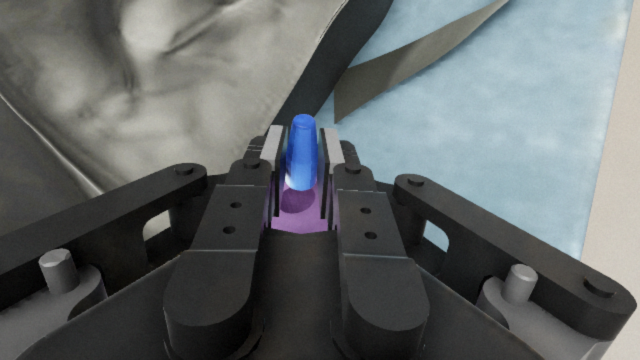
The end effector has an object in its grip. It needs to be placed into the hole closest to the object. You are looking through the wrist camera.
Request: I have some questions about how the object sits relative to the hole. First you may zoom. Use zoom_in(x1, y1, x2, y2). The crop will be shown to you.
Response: zoom_in(230, 90, 400, 260)
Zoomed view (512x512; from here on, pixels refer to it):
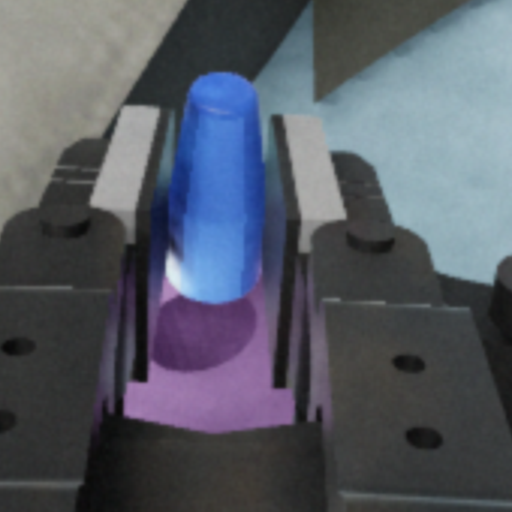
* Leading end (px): [213, 268]
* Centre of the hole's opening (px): [199, 328]
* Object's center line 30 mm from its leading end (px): [222, 112]
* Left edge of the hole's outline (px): [142, 345]
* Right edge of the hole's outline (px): [255, 310]
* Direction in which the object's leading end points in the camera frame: [-0.08, 0.67, 0.74]
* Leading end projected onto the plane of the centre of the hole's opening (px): [230, 326]
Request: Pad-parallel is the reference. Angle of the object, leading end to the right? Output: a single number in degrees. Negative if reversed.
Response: 0
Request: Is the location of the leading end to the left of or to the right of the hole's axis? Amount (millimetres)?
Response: Right, 4.8 mm
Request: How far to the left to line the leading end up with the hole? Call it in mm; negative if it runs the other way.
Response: 4.8
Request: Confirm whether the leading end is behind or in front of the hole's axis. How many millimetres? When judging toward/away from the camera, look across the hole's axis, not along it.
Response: In front, 1.9 mm
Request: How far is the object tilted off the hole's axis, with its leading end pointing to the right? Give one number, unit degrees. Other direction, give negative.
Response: -13
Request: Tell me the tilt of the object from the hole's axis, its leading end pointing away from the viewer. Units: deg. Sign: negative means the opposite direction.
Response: 10
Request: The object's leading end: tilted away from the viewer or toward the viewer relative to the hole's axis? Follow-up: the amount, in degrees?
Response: Away, 10 degrees
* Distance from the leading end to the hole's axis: 5.1 mm
